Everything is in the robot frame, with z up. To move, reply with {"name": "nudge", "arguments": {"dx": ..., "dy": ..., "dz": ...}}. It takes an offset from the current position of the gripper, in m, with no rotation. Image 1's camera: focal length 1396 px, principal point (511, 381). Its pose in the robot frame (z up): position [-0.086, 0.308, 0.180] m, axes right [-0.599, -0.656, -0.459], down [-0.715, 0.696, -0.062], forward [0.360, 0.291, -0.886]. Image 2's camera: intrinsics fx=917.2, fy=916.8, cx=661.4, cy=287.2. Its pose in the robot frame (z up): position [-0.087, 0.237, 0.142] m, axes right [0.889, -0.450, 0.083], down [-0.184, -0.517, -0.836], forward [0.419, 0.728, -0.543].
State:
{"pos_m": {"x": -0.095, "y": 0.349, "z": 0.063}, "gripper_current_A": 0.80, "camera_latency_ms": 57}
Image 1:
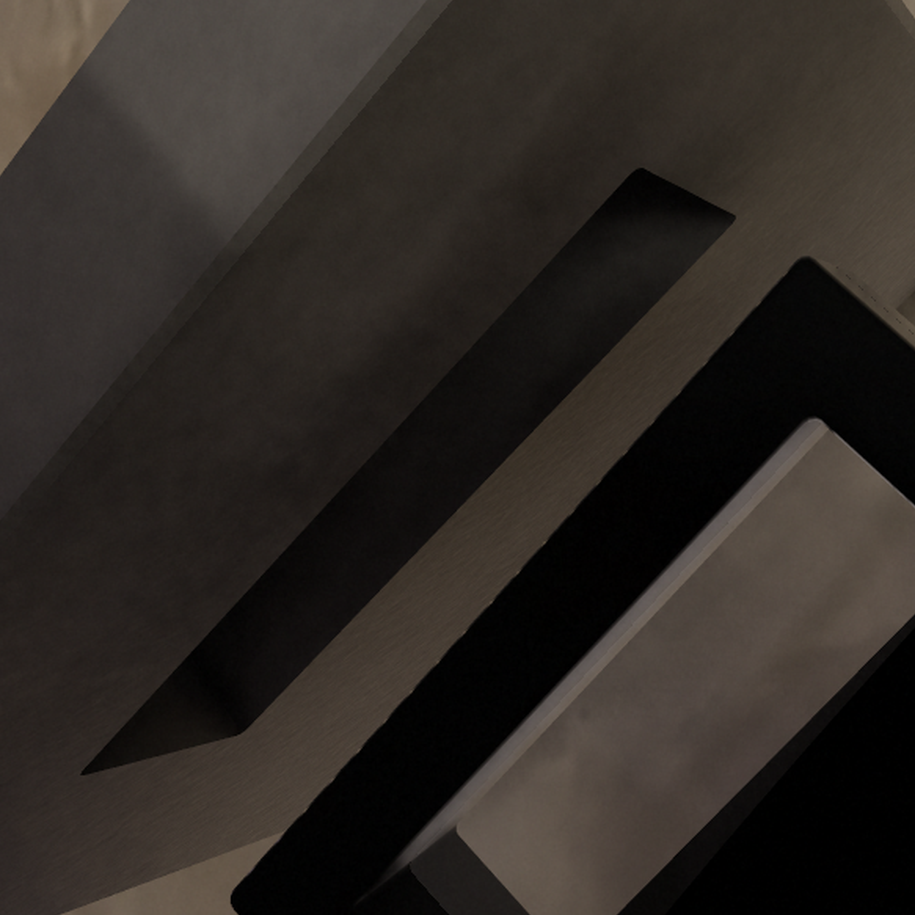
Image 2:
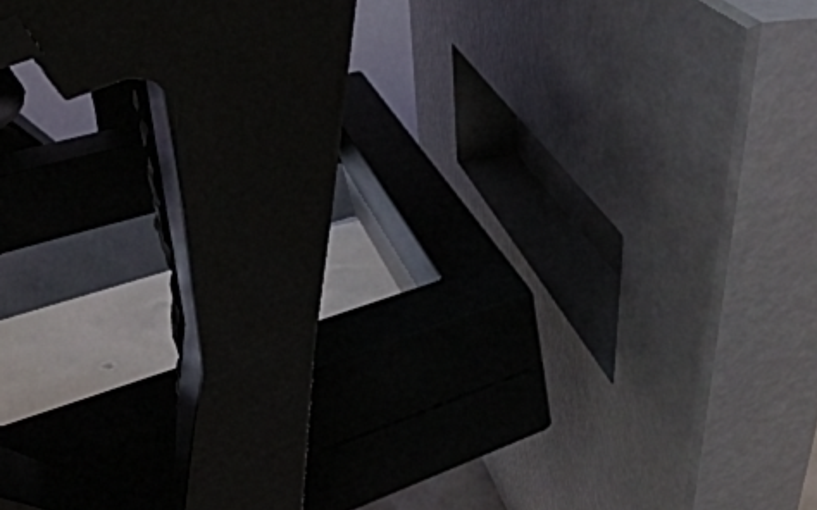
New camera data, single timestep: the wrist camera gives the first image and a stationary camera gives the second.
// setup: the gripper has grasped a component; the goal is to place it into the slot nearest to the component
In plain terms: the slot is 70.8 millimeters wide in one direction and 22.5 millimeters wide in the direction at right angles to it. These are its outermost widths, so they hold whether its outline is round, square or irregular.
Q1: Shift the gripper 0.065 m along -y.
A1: {"name": "nudge", "arguments": {"dx": 0.000, "dy": -0.065, "dz": 0.000}}
